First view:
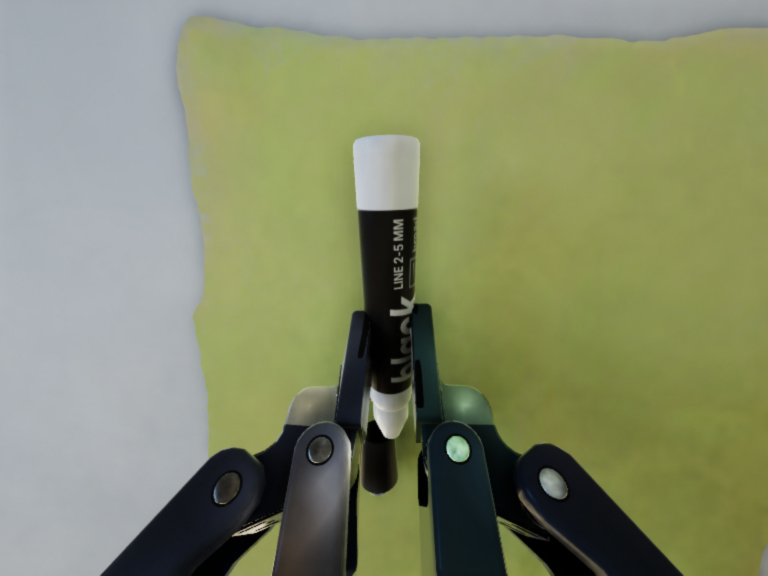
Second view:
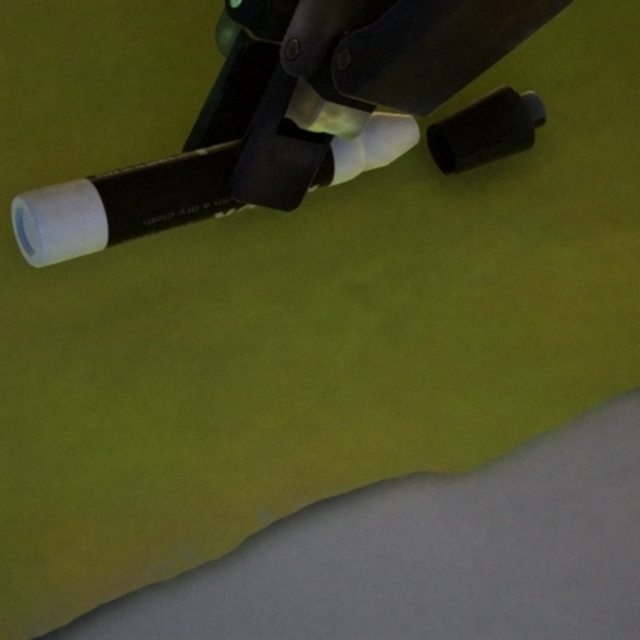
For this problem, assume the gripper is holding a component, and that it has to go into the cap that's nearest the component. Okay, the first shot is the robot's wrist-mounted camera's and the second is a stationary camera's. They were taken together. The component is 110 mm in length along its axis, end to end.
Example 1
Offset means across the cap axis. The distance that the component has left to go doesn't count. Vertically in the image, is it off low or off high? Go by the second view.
High
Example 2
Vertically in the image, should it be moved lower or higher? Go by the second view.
Lower
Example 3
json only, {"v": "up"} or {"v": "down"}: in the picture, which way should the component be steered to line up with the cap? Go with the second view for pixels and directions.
{"v": "down"}
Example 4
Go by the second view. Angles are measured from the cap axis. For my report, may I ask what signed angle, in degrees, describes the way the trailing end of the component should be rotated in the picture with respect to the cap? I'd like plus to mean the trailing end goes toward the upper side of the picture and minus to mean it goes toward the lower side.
-8°
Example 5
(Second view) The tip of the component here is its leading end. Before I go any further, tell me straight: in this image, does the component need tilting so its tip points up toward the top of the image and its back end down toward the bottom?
Yes
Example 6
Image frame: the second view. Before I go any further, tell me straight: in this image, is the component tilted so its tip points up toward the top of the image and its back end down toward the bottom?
No
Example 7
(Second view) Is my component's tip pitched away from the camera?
Yes.
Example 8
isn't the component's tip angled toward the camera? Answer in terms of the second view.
no
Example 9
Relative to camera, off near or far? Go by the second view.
Far
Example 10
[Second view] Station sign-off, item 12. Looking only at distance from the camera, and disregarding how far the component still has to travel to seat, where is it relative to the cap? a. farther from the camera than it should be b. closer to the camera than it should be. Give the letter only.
a
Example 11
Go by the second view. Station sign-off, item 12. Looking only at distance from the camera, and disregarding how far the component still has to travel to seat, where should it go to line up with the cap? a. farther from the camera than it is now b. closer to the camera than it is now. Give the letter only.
b
